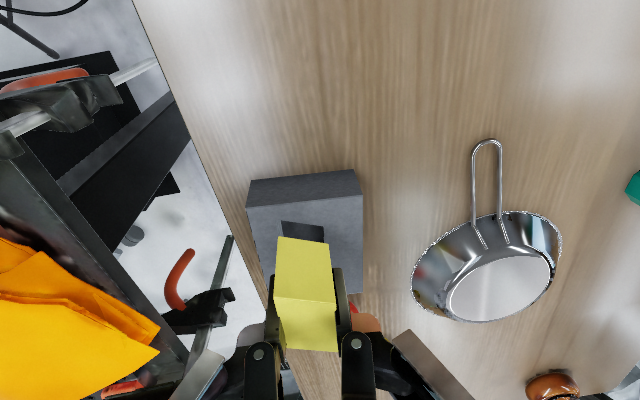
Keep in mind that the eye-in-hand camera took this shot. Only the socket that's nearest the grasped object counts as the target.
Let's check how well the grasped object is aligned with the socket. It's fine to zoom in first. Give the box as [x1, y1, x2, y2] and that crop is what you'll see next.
[170, 140, 370, 340]
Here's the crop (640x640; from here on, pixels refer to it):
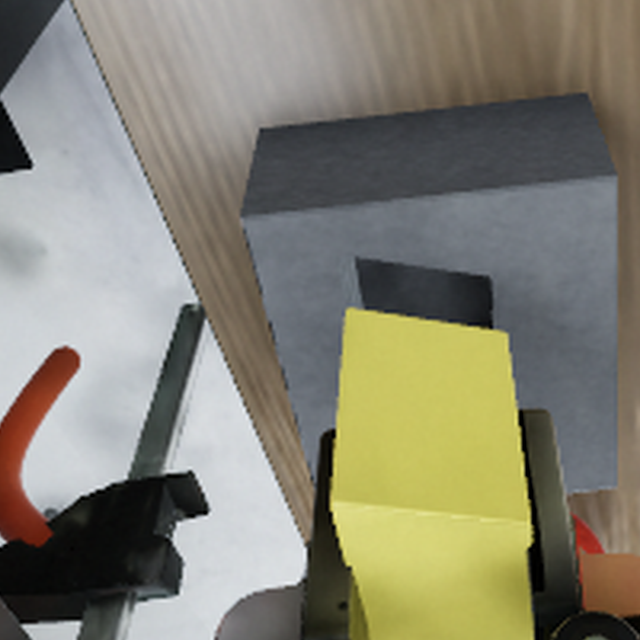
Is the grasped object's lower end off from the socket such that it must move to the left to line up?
yes
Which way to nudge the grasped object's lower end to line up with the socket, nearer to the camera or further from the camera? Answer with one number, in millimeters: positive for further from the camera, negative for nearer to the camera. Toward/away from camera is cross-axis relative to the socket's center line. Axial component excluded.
8.1
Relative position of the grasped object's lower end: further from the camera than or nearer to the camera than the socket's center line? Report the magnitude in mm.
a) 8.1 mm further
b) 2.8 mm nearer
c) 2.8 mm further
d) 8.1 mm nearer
d
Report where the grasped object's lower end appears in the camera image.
(439, 399)
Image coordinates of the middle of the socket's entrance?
(425, 344)
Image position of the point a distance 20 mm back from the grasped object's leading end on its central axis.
(442, 488)
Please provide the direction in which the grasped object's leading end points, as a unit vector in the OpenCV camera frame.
[-0.06, -0.55, 0.83]
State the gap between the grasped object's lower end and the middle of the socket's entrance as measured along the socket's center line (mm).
23.5 mm
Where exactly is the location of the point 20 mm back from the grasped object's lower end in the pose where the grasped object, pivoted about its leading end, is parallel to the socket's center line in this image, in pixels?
(444, 489)
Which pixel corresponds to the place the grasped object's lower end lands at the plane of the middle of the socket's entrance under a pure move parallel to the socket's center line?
(433, 313)
